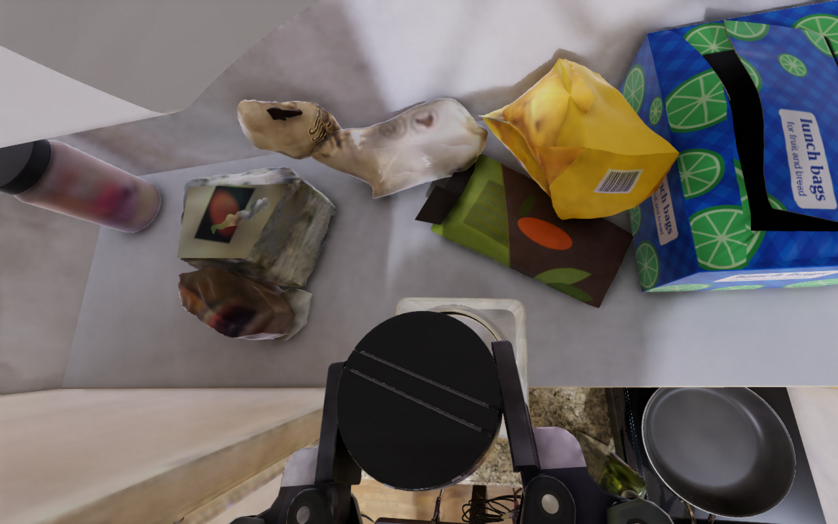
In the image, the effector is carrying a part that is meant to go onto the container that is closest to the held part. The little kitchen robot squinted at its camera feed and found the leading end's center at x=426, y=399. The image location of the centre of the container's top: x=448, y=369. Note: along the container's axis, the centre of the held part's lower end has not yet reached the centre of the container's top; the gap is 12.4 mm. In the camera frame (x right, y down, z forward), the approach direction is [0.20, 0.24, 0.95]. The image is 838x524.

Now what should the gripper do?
Swing the part's tail end 20 degrees down in the image, pivoting on its leading end. Move the part 7 mm right and 10 mm up in the image. Then guide it straight on.
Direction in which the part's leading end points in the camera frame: [0.22, 0.56, 0.80]
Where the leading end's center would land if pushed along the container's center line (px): x=431, y=394
